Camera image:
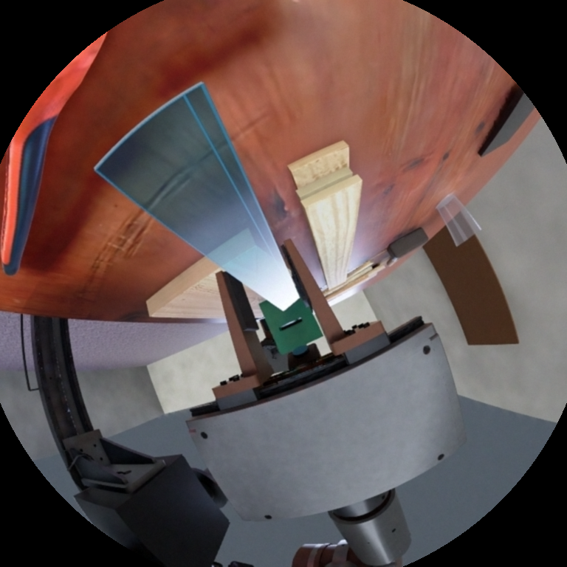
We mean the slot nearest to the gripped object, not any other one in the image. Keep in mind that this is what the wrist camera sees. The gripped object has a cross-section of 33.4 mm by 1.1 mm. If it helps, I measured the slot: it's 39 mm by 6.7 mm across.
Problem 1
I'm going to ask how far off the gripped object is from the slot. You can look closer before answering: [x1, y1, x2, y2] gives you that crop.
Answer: [240, 270, 340, 370]
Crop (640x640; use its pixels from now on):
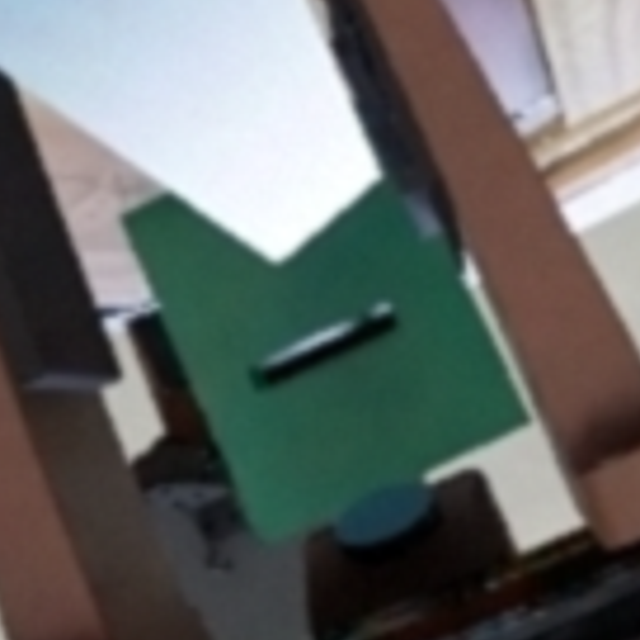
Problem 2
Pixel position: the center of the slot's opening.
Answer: x=322, y=348
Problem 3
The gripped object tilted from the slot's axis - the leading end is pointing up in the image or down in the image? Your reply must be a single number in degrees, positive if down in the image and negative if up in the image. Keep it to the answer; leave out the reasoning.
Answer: 0.1
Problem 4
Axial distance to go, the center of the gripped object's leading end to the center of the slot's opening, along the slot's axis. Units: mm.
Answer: Unclear when looking along the axis: roughly 0 to 16 mm. A side view would settle it.
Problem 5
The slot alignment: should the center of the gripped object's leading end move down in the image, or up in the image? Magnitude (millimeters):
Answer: down, 32.0 mm
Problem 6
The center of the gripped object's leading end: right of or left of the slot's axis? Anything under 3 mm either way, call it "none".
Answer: none
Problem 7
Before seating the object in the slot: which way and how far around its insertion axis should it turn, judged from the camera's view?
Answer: clockwise 15.0°
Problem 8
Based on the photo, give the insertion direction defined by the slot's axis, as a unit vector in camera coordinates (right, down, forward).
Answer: [0.15, 0.22, 0.96]
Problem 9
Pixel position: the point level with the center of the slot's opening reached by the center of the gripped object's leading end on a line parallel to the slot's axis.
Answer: x=328, y=218
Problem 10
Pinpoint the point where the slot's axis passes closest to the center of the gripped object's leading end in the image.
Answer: x=321, y=347
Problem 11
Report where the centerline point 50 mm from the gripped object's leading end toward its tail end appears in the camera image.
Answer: x=302, y=186
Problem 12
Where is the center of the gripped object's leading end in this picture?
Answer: x=327, y=217
